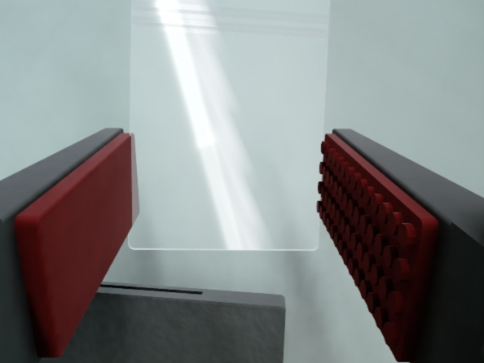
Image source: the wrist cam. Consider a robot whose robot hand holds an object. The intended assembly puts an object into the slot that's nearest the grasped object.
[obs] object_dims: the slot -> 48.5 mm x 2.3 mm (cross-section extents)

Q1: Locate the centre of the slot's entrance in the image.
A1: (110, 286)
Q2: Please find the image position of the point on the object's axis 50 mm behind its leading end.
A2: (232, 45)
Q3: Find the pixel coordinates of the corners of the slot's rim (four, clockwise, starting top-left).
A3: (21, 280), (26, 278), (203, 291), (201, 294)
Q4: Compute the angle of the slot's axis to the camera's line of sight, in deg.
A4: 74°
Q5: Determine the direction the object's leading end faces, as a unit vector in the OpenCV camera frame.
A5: [-0.03, 1.00, 0.08]
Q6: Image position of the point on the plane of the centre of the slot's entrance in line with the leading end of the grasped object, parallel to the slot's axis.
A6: (223, 295)
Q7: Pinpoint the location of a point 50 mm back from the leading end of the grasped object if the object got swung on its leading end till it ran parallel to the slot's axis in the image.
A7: (233, 45)
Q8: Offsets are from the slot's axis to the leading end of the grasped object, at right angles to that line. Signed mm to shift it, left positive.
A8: 28.8 mm
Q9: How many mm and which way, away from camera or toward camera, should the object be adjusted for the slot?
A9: 7.5 mm away from the camera.
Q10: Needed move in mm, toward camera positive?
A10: -7.5 mm
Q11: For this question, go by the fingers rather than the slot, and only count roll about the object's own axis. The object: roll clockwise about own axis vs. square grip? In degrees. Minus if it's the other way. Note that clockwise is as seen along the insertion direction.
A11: -8
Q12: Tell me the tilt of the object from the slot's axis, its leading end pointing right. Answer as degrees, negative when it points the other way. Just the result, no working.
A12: 1
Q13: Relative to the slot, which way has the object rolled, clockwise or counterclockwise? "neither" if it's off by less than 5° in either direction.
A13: Counterclockwise
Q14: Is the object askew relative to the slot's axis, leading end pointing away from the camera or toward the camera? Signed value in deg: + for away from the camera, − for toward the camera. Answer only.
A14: 0
